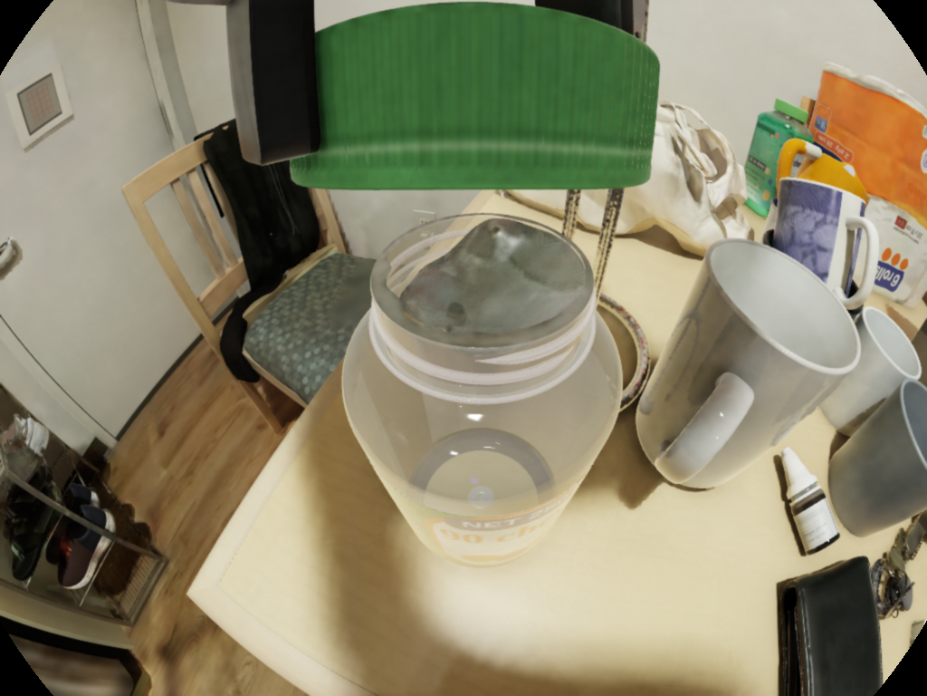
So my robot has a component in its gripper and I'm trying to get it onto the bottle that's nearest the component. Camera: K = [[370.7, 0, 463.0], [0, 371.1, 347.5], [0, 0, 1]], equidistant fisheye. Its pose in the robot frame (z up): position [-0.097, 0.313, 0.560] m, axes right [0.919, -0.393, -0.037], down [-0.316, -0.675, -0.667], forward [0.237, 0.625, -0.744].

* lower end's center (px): (470, 156)
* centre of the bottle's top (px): (482, 264)
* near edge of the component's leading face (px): (468, 190)
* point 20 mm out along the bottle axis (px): (481, 177)
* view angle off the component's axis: 84 degrees
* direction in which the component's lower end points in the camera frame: [0.01, 0.81, 0.59]
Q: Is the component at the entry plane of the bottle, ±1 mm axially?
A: no
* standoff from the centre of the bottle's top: 25.6 mm
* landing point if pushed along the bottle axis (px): (473, 274)
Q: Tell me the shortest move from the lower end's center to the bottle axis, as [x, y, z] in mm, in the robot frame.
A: [3.2, 2.7, 0.0]
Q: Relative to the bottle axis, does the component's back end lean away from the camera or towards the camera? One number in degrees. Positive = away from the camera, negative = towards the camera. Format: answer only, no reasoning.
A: 12
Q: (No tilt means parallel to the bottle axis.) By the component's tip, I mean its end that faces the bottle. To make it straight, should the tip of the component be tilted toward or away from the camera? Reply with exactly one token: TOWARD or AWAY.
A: AWAY
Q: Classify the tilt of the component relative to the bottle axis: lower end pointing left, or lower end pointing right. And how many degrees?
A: 1 degree left
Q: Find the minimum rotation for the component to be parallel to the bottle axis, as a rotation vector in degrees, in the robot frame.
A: [11, -6, 0]
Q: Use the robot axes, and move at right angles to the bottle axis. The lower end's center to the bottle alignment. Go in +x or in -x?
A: +x
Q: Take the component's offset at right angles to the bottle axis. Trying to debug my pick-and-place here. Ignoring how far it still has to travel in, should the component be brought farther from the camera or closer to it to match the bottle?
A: Farther
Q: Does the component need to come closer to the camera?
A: No.
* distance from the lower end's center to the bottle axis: 4.2 mm
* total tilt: 12 degrees
